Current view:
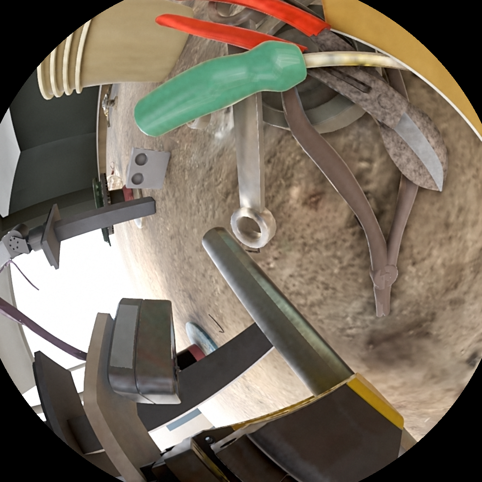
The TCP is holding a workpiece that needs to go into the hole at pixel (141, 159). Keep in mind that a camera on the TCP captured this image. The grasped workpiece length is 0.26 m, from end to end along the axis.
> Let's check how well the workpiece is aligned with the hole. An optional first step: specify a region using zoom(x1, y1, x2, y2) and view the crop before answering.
zoom(130, 100, 360, 330)
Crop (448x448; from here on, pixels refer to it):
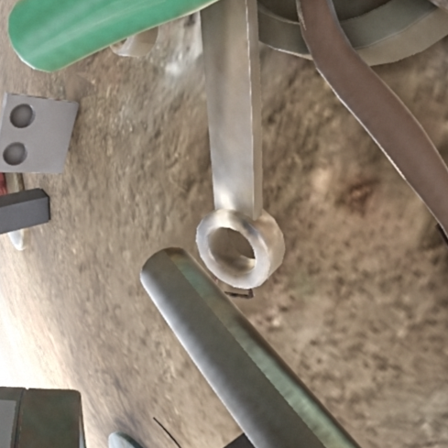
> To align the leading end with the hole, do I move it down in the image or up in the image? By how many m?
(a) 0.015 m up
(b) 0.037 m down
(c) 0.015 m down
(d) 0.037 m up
a
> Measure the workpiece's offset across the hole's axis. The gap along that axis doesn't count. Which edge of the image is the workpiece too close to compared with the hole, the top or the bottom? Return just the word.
bottom
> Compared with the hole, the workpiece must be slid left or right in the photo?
Right
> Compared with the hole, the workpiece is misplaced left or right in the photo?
Left
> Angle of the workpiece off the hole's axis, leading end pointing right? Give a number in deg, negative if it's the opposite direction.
10
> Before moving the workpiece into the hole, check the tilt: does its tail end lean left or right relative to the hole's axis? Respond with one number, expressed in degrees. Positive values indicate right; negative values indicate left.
-10
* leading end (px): [166, 268]
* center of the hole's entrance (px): [22, 116]
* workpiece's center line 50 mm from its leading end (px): [223, 342]
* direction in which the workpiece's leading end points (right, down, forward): [-0.52, -0.57, 0.64]
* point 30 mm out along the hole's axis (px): [29, 121]
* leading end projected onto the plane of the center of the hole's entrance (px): [19, 131]
